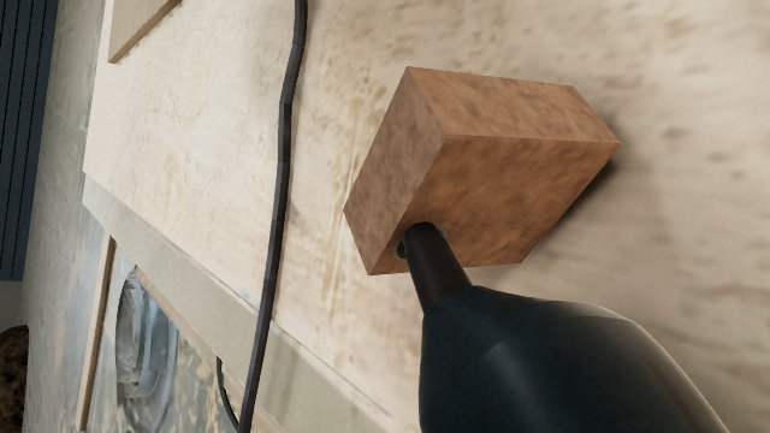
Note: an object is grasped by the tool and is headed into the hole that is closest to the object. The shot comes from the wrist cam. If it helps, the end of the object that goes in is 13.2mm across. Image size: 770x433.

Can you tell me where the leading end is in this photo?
x=419, y=233
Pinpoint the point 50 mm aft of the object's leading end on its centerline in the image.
x=491, y=397
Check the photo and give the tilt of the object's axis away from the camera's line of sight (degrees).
53.0 degrees
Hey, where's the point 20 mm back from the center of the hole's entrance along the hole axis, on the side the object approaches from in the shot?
x=447, y=302
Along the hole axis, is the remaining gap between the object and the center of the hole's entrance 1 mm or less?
Yes
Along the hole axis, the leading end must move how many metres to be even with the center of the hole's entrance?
0.001 m
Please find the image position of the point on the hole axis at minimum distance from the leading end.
x=420, y=245
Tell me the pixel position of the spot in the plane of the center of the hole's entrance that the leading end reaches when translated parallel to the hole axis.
x=418, y=232
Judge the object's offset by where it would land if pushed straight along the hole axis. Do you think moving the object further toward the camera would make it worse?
Yes
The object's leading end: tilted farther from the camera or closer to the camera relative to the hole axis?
Farther
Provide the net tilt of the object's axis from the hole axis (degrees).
5.7 degrees
